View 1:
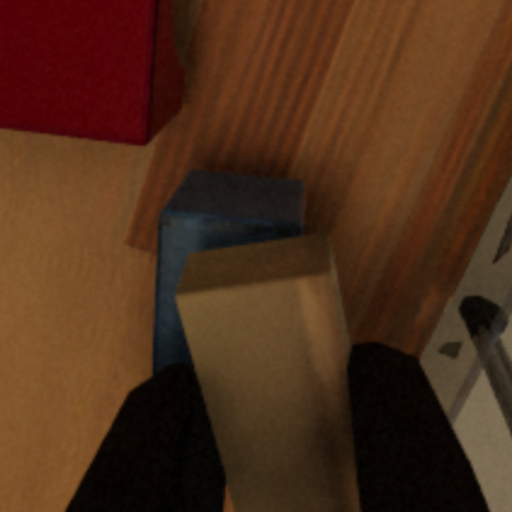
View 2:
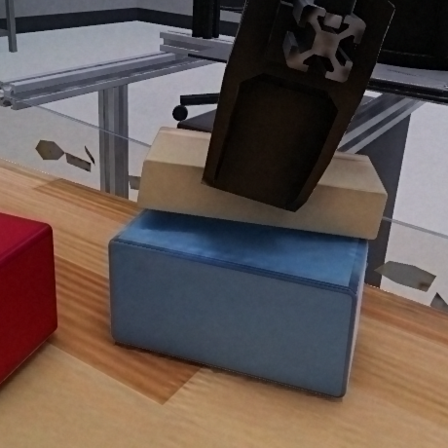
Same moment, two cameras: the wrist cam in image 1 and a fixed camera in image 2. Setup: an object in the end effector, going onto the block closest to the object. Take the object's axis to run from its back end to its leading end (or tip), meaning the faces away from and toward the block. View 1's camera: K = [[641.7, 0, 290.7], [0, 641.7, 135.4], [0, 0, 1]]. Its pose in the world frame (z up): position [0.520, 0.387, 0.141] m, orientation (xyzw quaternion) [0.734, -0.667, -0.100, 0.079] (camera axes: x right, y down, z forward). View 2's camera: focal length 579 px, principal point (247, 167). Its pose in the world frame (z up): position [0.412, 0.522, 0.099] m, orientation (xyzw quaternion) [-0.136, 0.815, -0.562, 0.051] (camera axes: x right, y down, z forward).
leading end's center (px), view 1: (289, 379)
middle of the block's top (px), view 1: (219, 362)
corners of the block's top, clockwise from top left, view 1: (155, 213), (304, 228), (277, 494), (144, 480)
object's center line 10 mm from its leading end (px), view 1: (286, 417)
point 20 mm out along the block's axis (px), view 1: (201, 433)
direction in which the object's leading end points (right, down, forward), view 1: [0.04, -0.32, 0.95]
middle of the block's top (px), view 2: (242, 237)
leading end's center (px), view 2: (257, 202)
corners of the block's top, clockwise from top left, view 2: (106, 238), (155, 194), (369, 235), (357, 292)
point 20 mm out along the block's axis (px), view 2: (248, 161)
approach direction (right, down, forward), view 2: [-0.07, 0.93, 0.36]
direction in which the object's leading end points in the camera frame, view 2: [-0.15, 0.92, 0.37]
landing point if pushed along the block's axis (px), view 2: (256, 214)
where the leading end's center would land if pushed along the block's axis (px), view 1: (289, 367)
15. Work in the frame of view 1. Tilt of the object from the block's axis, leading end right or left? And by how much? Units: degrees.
left, 0.7°
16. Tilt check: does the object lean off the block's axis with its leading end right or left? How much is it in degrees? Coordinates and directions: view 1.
left, 0.7°
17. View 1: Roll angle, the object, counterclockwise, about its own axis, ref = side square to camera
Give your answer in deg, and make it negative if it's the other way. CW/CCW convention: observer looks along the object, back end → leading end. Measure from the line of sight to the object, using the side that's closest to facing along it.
13.6
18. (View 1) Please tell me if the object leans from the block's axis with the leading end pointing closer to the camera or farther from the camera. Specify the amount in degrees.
closer, 4.4°
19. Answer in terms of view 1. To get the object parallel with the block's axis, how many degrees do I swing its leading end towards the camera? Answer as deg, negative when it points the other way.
-4.4
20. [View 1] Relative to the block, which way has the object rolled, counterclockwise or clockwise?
counterclockwise
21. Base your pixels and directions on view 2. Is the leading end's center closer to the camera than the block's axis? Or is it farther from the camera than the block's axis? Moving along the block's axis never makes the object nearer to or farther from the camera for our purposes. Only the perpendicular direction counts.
farther
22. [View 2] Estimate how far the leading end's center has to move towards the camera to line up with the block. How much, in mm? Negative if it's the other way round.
13.5
